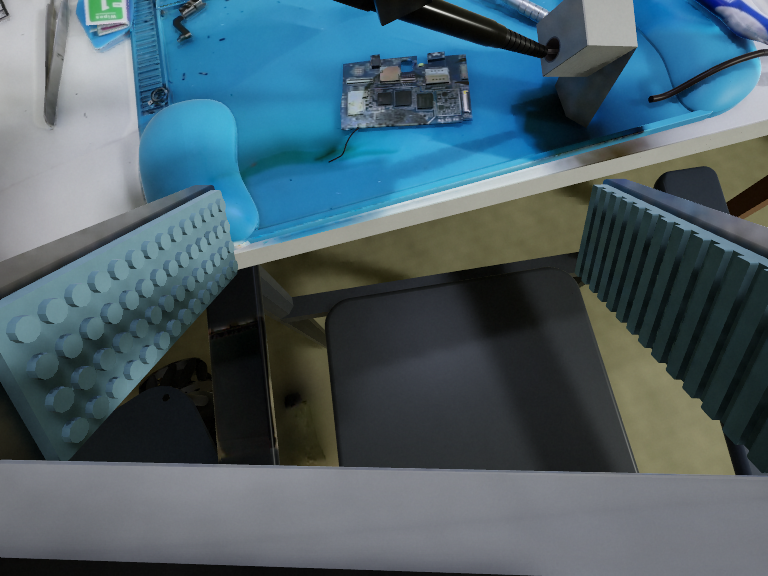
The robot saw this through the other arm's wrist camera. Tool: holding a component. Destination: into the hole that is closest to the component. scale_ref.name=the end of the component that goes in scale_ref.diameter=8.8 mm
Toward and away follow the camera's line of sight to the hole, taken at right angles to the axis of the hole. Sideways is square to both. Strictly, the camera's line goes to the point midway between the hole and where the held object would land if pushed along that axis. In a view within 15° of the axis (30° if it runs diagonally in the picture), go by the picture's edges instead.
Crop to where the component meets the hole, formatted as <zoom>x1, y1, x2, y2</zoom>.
<zoom>490, 20, 590, 120</zoom>
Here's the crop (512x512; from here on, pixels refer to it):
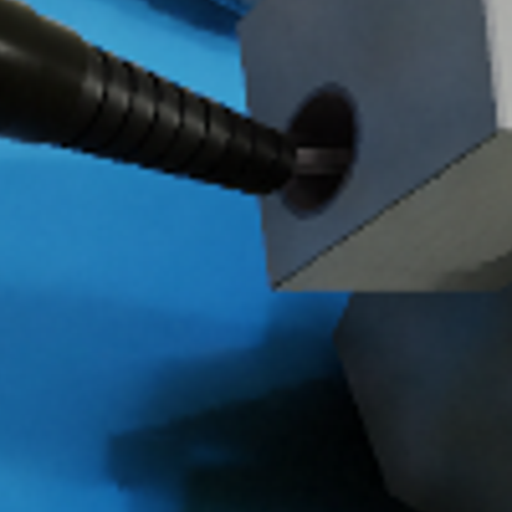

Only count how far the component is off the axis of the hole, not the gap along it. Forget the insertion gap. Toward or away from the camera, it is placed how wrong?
Too far away from the camera

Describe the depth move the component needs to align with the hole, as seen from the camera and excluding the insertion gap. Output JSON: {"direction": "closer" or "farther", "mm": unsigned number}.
{"direction": "closer", "mm": 2.1}

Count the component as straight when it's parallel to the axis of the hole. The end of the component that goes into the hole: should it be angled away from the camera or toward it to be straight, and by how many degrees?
Toward the camera, 7°

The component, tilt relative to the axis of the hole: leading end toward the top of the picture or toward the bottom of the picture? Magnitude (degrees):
Down, 11°

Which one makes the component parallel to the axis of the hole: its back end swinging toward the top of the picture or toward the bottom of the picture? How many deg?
Down, 11°

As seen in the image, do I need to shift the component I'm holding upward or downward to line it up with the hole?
upward

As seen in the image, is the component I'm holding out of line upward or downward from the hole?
downward
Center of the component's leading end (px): [279, 167]
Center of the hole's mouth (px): [317, 151]
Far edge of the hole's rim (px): [282, 151]
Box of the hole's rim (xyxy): [280, 92, 355, 210]
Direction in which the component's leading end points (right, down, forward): [0.87, -0.06, 0.50]
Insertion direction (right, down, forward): [0.93, -0.17, 0.32]
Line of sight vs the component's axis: 44°
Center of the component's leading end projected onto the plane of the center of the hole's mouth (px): [301, 168]
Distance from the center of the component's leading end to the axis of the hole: 2.6 mm
